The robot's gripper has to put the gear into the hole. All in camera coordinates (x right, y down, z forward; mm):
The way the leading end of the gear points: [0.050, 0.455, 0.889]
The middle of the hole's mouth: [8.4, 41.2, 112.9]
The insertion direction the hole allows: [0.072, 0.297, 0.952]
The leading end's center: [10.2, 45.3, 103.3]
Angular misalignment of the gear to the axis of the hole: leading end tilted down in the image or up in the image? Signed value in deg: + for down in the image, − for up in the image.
+10
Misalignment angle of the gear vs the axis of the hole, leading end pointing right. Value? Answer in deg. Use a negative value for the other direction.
-1
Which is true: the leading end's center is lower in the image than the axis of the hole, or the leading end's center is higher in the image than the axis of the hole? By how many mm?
Lower, 6.8 mm
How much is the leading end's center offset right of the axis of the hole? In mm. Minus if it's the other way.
+2.3
